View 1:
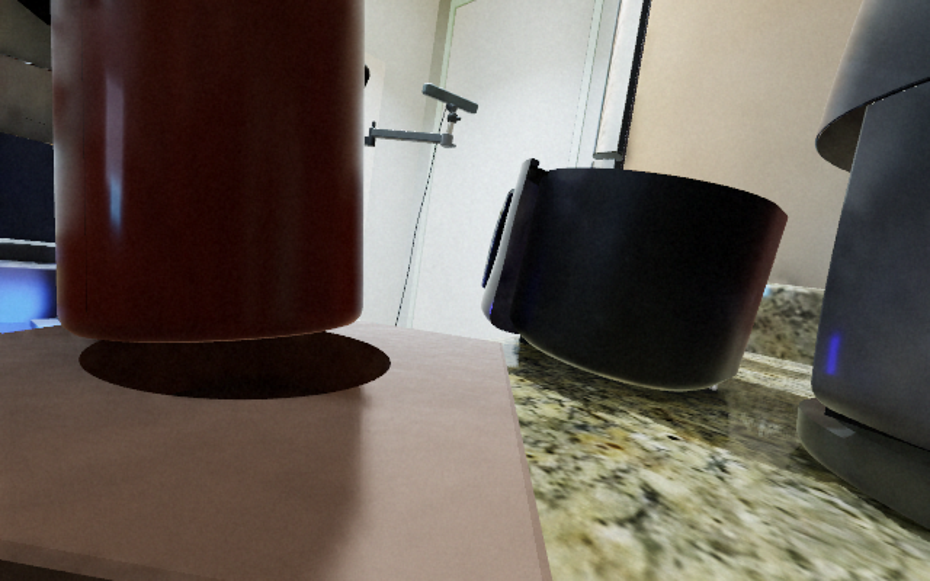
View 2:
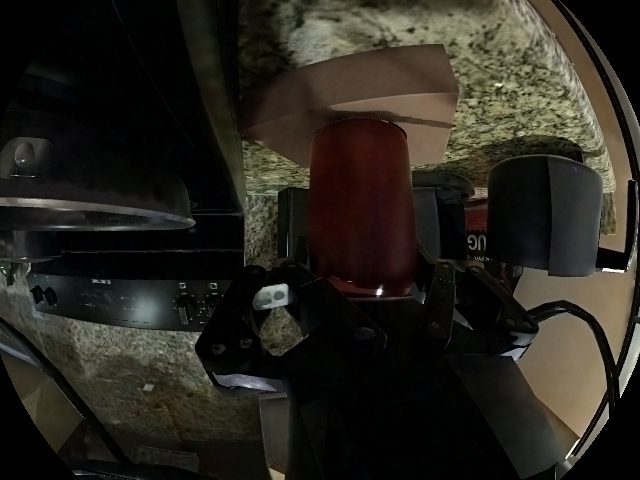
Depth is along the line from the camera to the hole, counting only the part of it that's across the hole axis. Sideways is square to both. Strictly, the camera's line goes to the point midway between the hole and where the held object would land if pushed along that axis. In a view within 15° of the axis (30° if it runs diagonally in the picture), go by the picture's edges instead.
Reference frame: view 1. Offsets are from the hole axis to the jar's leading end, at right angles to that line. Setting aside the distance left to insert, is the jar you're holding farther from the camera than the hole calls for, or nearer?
Farther
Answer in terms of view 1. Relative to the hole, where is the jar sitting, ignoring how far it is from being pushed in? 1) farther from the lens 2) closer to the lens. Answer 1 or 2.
1
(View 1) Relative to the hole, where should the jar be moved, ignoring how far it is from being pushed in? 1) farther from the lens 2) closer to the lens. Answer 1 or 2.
2
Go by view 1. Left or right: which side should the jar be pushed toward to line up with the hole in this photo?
right
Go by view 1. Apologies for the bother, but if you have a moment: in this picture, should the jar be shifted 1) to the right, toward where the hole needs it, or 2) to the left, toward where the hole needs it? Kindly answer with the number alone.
1
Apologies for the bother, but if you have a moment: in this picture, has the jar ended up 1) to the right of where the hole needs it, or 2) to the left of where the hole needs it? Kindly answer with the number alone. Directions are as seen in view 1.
2
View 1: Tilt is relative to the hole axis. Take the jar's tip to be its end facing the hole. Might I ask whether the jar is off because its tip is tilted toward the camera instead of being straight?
Yes
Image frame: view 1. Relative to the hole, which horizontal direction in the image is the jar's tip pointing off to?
Right
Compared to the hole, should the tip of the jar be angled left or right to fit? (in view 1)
Left.
